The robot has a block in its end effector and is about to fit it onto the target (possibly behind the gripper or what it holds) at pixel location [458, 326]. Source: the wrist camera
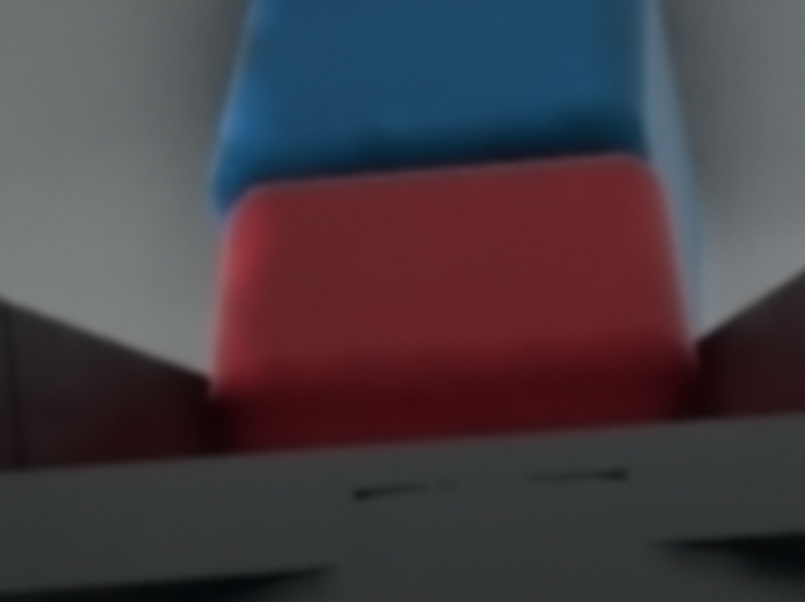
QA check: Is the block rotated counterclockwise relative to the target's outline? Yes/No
No

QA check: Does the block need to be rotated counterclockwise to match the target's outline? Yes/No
Yes

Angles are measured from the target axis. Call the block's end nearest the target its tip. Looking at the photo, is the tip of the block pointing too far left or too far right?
It's pointing too far left.

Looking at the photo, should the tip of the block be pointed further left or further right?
It should be pointed further right.

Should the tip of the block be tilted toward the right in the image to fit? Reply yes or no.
yes

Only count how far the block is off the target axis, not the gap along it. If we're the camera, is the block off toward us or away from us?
toward us

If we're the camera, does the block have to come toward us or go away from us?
away from us

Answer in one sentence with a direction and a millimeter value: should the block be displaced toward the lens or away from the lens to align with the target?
It should be displaced 1.8 mm away from the lens.

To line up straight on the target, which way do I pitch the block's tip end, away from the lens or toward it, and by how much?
Toward the lens, 8°

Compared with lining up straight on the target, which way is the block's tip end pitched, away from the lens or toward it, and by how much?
Away from the lens, 8°

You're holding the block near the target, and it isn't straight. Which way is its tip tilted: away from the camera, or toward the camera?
away
